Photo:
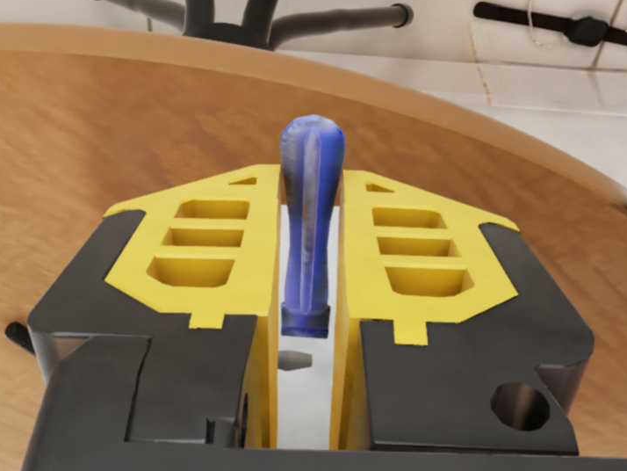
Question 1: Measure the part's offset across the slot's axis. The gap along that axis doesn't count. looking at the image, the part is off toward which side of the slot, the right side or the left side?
the right side

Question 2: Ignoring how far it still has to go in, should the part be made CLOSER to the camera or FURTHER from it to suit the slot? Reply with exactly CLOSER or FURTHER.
FURTHER

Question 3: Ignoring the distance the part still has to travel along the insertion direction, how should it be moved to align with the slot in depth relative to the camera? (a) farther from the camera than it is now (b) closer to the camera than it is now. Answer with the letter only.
a

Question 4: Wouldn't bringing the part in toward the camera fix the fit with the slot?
No

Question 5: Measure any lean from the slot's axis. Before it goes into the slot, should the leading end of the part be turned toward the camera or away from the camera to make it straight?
toward

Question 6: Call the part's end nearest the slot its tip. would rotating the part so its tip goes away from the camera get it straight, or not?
no
